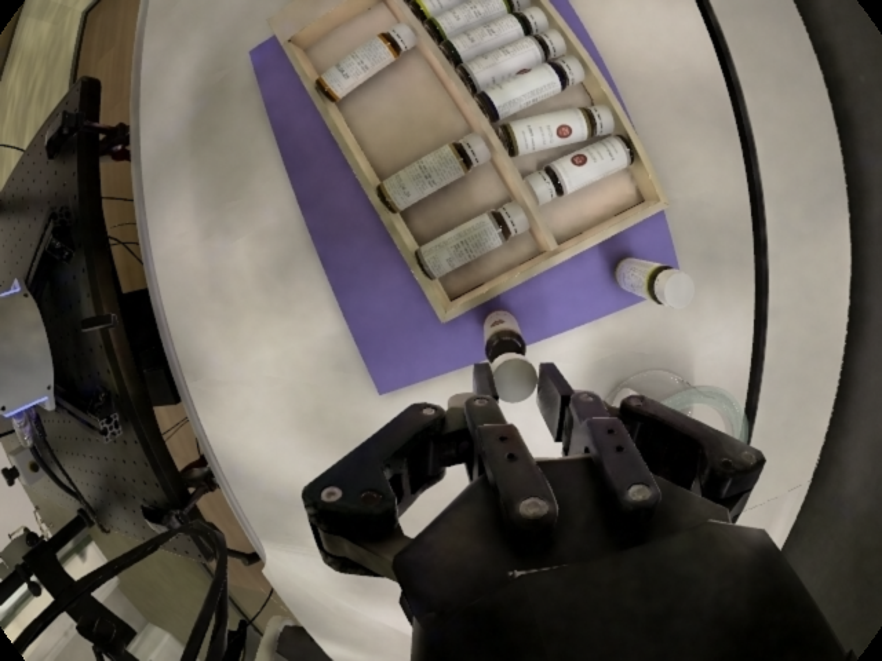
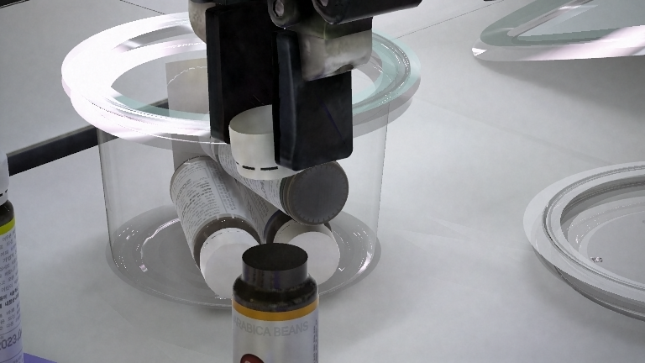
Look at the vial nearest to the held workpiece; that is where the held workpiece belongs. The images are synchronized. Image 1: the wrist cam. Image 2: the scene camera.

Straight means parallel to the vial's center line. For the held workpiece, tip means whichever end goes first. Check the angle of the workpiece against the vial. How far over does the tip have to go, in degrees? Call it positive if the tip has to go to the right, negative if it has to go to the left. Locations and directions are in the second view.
-8°
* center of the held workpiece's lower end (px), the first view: (510, 373)
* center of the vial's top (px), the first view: (506, 355)
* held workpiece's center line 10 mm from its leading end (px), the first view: (513, 379)
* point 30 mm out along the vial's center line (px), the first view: (511, 375)
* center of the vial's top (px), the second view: (274, 256)
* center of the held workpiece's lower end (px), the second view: (274, 164)
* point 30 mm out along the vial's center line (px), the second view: (274, 155)
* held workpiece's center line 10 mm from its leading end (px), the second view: (269, 130)
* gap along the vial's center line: 27.5 mm
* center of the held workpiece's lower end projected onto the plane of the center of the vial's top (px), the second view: (275, 257)
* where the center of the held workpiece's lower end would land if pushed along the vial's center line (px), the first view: (506, 355)
